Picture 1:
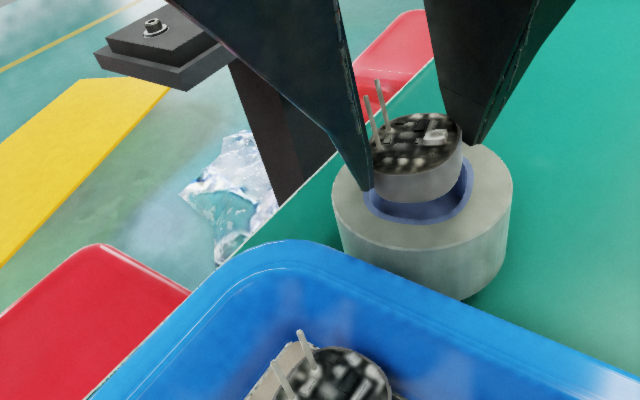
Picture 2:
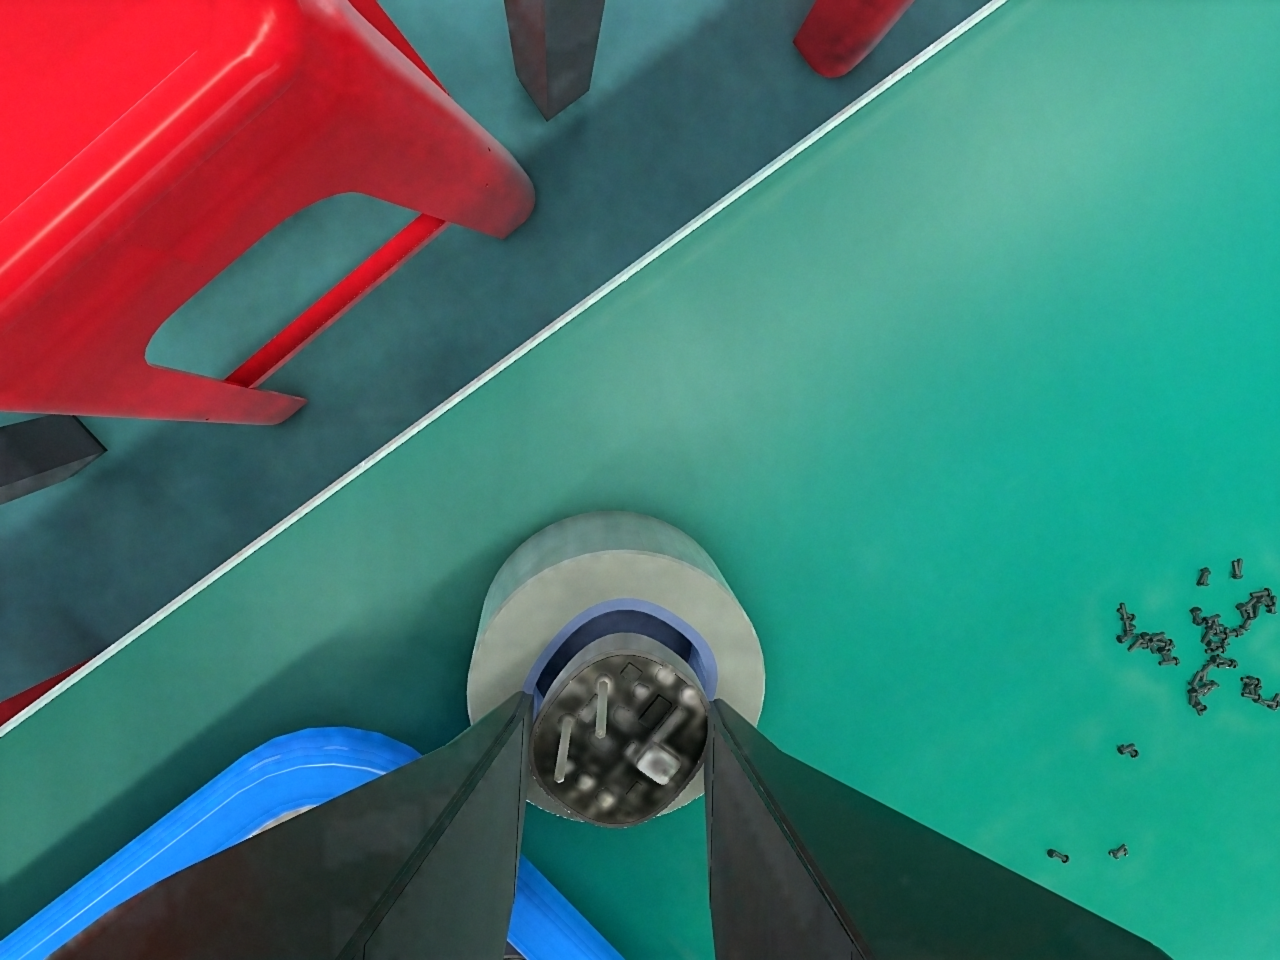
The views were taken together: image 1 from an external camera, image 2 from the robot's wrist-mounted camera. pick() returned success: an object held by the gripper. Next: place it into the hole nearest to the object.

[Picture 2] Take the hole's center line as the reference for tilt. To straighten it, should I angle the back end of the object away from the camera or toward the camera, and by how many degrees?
Away from the camera, 5 degrees

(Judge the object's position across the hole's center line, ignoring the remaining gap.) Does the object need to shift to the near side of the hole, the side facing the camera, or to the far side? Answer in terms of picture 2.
near

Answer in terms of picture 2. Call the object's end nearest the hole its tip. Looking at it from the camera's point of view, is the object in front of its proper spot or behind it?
behind

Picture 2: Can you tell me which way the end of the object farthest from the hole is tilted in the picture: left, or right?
Left

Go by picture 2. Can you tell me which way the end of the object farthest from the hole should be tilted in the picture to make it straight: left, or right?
Right
